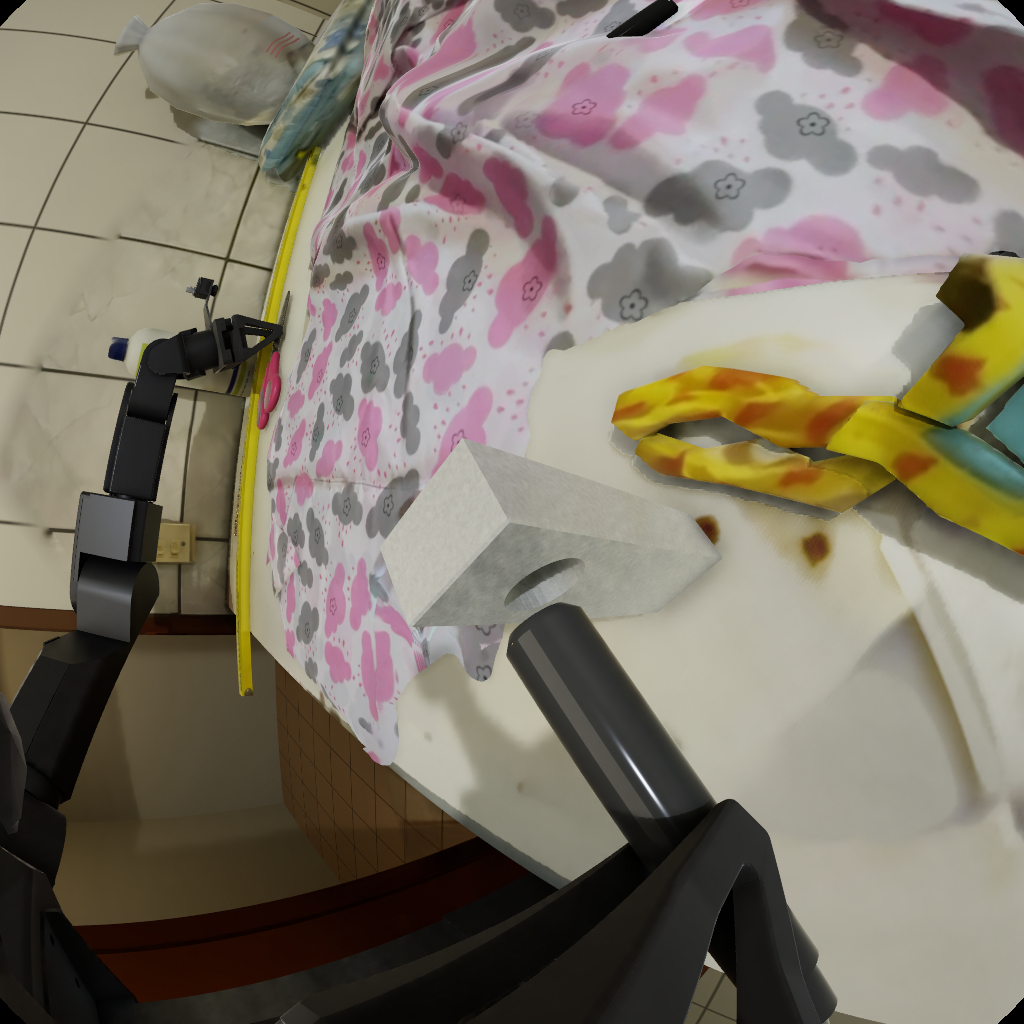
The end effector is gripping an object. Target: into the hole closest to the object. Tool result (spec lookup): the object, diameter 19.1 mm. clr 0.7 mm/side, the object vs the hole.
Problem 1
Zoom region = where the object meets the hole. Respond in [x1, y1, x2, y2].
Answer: [310, 480, 730, 900]
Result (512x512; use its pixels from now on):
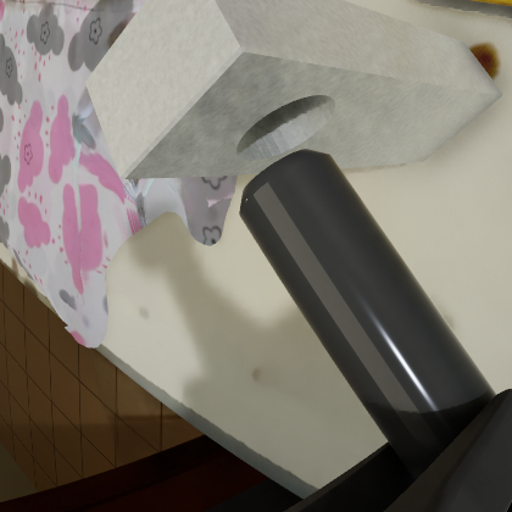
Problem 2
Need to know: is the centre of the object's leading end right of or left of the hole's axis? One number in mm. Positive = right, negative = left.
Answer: -5
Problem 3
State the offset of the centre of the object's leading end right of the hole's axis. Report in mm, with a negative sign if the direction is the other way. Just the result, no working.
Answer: -5
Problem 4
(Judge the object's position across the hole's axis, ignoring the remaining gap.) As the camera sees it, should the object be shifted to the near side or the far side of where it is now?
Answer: the far side
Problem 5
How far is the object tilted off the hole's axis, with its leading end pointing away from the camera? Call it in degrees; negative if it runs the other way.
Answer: -6
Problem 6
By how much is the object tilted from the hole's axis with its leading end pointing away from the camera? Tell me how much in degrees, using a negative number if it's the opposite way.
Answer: -6
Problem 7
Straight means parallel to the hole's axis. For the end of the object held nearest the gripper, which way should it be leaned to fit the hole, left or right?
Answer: left
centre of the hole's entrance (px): (286, 129)
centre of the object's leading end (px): (276, 172)
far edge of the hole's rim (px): (295, 146)
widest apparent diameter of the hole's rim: 110 px
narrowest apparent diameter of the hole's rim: 42 px
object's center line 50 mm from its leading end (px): (435, 407)
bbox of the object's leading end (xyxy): [236, 144, 315, 198]
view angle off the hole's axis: 68°
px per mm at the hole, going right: 5.4
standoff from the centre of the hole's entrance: 8 mm
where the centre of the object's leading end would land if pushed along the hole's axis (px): (258, 137)
